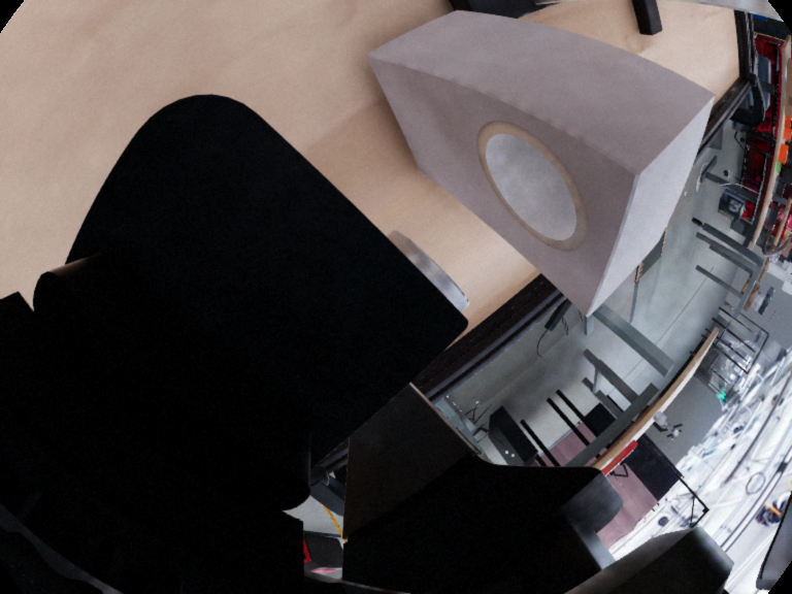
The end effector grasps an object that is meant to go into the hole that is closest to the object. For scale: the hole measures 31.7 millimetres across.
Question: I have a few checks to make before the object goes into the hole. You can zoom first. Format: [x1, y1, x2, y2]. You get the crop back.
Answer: [300, 90, 620, 410]
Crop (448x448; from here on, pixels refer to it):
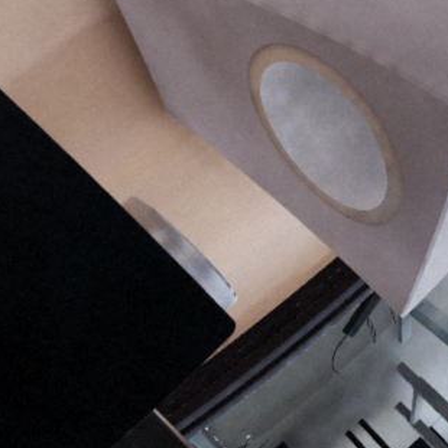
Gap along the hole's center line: 30.3 mm
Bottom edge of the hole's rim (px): (371, 209)
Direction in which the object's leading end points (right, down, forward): [0.70, -0.71, -0.03]
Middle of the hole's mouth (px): (319, 138)

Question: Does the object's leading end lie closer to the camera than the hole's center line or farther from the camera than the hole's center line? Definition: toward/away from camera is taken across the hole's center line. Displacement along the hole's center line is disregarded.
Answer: Farther
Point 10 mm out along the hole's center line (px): (280, 169)

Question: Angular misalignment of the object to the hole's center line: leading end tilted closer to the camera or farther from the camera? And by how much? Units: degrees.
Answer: 0.4° closer
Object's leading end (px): (183, 247)

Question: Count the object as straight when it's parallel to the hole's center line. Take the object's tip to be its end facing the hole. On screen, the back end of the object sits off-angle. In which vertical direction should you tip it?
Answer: Up

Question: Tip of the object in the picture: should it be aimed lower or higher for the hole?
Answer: lower
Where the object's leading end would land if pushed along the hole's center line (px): (294, 161)
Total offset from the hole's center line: 15.8 mm
